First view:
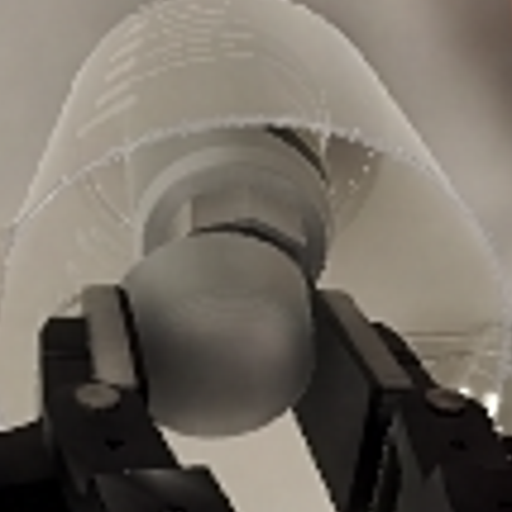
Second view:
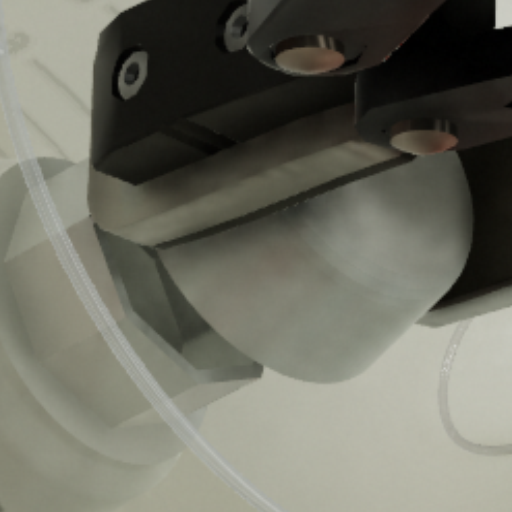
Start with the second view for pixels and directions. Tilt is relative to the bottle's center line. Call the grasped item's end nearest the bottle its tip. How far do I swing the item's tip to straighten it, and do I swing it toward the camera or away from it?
3°, toward the camera
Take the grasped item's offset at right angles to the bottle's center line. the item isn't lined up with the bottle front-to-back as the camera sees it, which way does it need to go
forward, toward the camera
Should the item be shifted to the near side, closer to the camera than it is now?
Yes
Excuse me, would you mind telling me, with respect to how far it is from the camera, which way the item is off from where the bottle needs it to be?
Too far from the camera
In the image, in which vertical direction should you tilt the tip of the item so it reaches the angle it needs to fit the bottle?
Up
